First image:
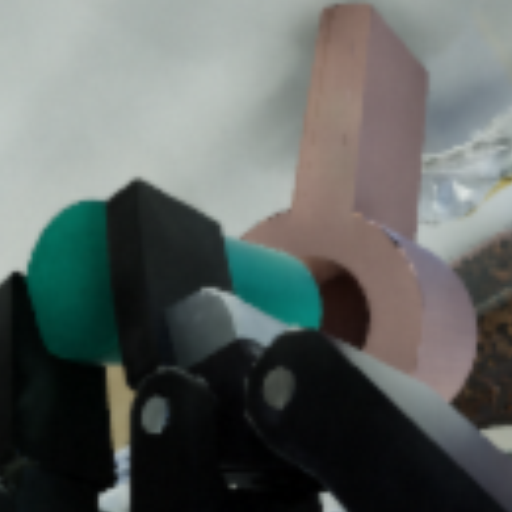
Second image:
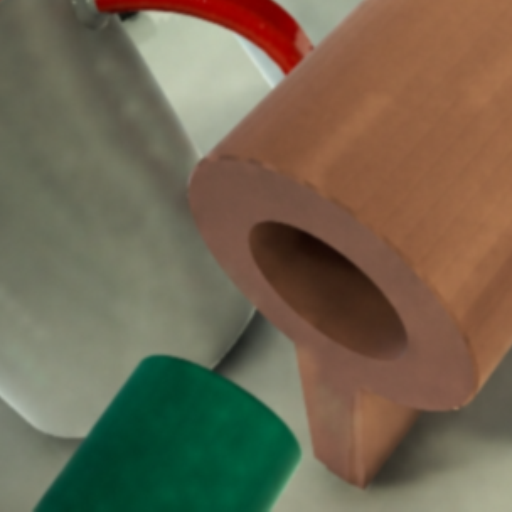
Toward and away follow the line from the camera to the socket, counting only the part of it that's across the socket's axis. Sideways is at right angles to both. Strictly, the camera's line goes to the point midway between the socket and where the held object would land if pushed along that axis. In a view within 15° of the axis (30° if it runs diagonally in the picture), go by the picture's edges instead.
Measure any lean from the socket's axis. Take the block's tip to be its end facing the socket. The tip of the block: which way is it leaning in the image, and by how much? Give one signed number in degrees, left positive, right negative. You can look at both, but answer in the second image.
7°

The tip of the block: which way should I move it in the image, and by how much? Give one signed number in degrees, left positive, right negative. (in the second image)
-7°

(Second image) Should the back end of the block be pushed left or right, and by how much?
Left, 7°
